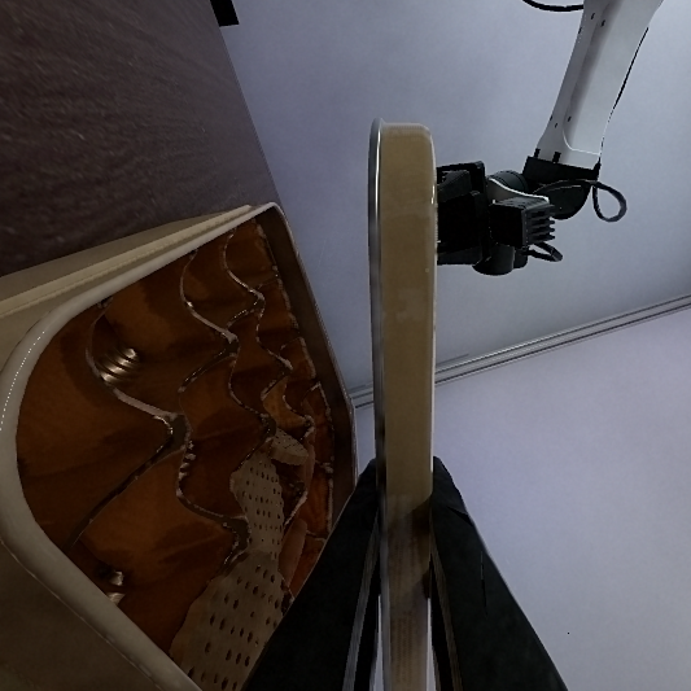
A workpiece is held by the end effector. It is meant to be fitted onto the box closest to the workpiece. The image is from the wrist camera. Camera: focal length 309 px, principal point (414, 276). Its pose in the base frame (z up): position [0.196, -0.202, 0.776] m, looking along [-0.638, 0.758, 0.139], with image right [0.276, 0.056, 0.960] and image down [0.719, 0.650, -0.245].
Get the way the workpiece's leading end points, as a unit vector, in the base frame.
[-0.24, -0.08, -0.97]
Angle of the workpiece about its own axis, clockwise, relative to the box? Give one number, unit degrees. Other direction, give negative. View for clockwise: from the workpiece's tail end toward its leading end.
+7
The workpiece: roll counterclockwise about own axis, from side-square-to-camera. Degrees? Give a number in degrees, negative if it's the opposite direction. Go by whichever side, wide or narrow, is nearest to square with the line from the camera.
+28
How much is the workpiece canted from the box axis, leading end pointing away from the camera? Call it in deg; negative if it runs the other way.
+1
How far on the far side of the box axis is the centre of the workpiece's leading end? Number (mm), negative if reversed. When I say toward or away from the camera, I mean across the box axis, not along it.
+5.9
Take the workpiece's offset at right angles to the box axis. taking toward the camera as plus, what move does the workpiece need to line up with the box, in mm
+5.9 mm
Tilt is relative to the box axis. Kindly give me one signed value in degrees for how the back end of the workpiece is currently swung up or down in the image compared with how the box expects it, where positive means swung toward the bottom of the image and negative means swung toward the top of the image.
+15°
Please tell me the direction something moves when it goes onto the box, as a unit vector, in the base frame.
[0.00, 0.00, -1.00]
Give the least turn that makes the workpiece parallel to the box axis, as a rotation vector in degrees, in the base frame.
[5, -14, 0]
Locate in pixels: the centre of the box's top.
(310, 415)
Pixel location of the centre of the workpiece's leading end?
(391, 353)
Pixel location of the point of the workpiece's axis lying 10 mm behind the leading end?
(410, 352)
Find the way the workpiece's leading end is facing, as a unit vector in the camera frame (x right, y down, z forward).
[-1.00, 0.01, -0.04]
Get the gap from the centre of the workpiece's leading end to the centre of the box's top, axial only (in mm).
43.2
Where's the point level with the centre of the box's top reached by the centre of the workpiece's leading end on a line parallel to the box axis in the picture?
(306, 377)
